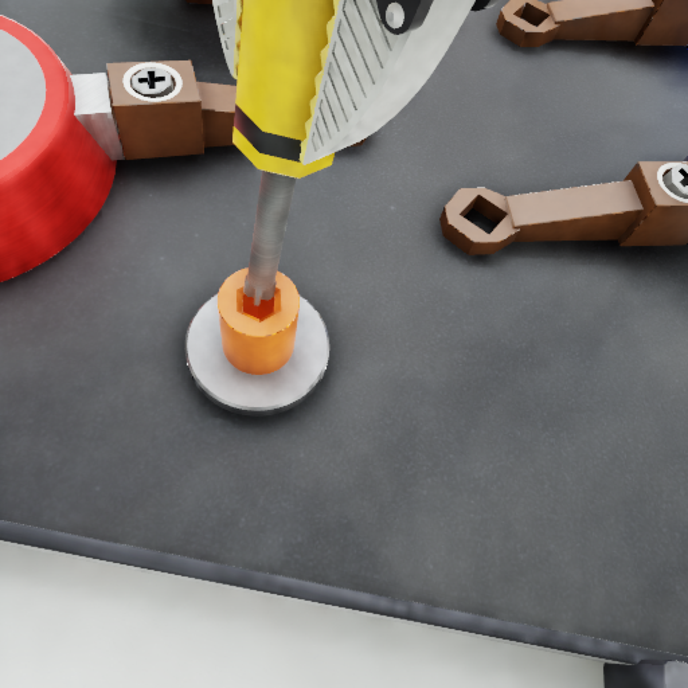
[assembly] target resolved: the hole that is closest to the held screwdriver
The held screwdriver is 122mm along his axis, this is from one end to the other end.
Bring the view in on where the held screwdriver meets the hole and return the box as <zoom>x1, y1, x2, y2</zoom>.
<zoom>190, 240, 330, 380</zoom>
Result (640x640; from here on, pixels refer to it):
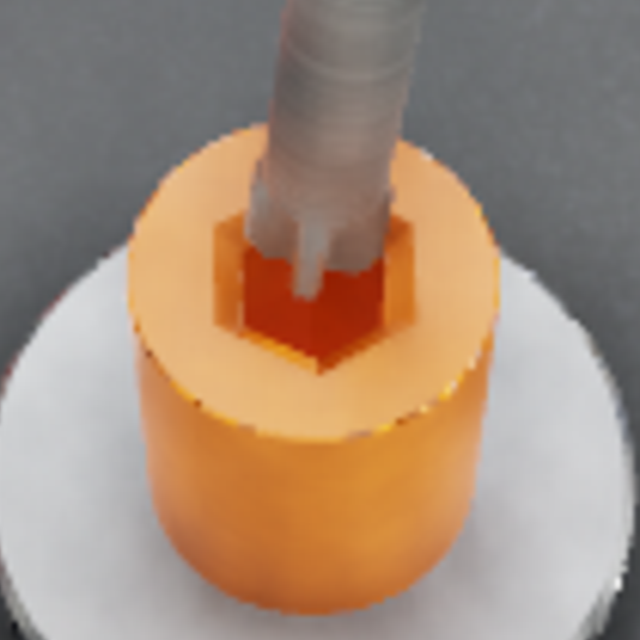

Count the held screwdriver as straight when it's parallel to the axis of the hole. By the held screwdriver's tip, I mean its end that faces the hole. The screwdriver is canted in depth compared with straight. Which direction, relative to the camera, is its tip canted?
Toward the camera

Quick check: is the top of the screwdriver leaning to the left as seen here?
No.

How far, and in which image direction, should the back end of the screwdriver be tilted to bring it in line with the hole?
6° to the left

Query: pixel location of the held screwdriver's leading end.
x=311, y=257

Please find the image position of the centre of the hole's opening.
x=315, y=273

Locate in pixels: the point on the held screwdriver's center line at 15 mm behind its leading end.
x=332, y=131

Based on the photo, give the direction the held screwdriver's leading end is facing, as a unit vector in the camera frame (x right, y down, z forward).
[-0.23, 0.51, 0.83]

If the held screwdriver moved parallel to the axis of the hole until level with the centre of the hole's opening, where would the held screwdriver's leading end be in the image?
x=310, y=270

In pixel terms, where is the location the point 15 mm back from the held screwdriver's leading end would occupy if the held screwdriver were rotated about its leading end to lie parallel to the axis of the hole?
x=311, y=144
